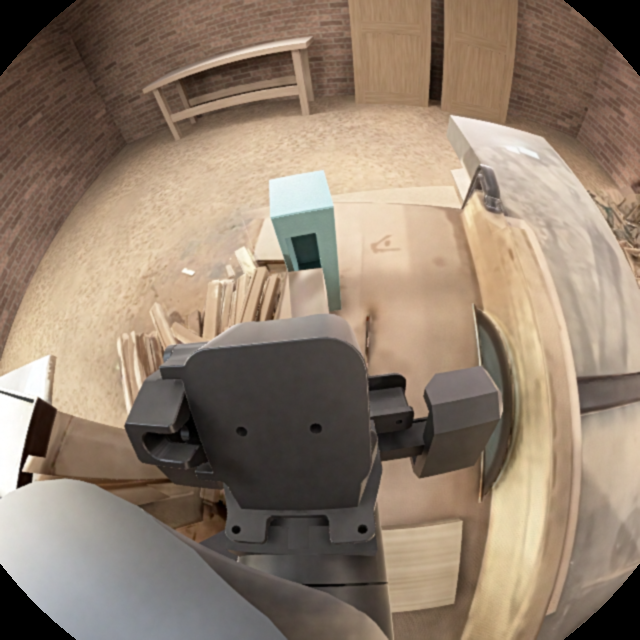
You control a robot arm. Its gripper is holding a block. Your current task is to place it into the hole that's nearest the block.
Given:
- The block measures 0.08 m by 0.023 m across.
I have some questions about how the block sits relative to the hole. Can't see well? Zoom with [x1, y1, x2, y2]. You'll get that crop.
[220, 190, 400, 370]
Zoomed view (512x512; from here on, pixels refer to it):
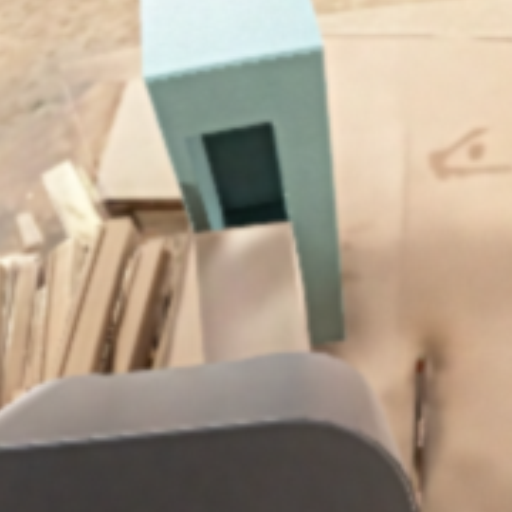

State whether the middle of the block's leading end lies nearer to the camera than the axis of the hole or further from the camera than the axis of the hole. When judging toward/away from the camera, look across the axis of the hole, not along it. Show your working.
Leading end at (258, 268), hole at (249, 220)
Gap along the axis ≈ 21.7 mm
Pushed straight in, it lands at (249, 209)
Its miss has a component of 10.6 px nearer to the camera
Scale that way ≈ 2.04 px/mm
Offset = 10.6 / 2.04 = 5.2 mm
Answer: nearer

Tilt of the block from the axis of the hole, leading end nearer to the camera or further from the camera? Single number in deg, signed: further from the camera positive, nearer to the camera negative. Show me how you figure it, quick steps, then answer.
If it were straight, the block would be seen about 56° from end-on
It's seen about 75° from end-on
Its rear end leans 75 - 56 = 19° further from the camera, so its leading end points nearer to the camera
Answer: -19

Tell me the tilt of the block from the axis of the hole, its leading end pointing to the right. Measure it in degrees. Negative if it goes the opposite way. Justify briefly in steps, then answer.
Leading end at (258, 268)
20 mm back along its center line: (264, 338)
If it were straight, that would be at (267, 329)
The difference has a component of 3.6 px to the left
At about 3.65 px/mm, that's 3.6 / 3.65 = 1.0 mm
Its rear end leans asin(1.0 / 20) = 3° that way, so its leading end points to the right
Answer: 3
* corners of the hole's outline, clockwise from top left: (184, 137), (273, 121), (299, 284), (231, 296)
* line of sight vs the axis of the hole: 52 degrees
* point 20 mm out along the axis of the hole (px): (257, 274)
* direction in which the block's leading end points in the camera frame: [-0.10, -0.99, 0.12]
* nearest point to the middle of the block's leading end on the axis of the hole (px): (258, 278)
